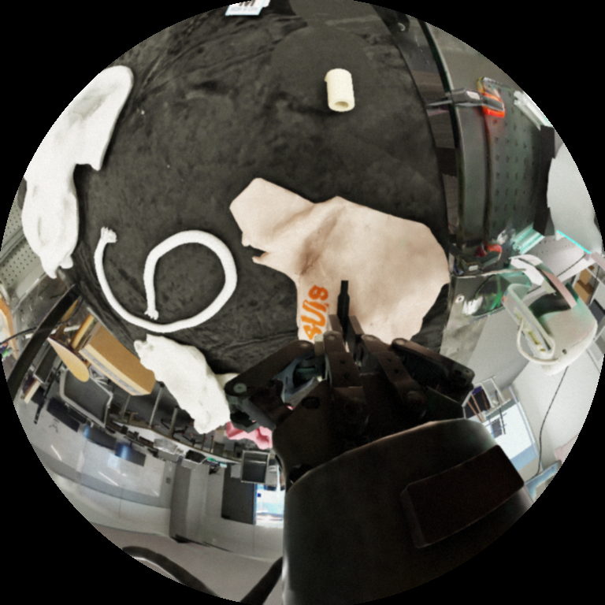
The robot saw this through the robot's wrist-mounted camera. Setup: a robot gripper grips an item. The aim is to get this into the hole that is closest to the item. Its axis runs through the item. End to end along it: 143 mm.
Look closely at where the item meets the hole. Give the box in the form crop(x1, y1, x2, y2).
crop(160, 70, 530, 440)
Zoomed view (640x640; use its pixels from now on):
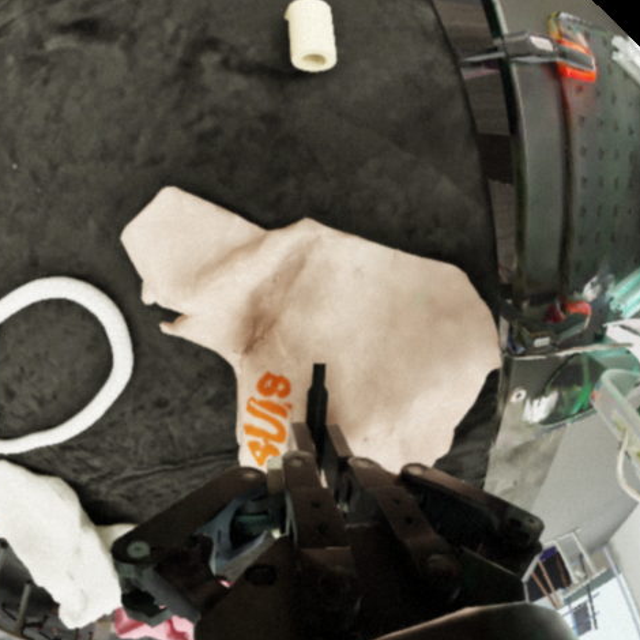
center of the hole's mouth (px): (313, 60)
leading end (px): (319, 362)
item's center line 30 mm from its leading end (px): (315, 427)
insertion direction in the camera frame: [-0.01, -0.95, -0.32]
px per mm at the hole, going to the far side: 1.1
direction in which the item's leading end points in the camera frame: [0.01, -0.96, -0.27]
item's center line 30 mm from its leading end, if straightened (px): (316, 425)
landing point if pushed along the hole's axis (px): (314, 67)

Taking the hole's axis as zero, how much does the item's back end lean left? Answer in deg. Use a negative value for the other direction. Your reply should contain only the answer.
0.7

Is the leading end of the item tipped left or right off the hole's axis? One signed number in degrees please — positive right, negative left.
0.7

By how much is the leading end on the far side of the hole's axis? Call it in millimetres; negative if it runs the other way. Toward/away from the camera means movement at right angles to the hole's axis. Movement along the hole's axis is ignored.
6.3

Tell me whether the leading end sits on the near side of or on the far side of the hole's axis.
far side

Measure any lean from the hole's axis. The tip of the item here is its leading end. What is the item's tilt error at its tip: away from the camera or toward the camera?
The tip is off by 3.3° away from the camera.

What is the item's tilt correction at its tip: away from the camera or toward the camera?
The tip needs 3.3° toward the camera.
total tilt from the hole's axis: 3.3 degrees
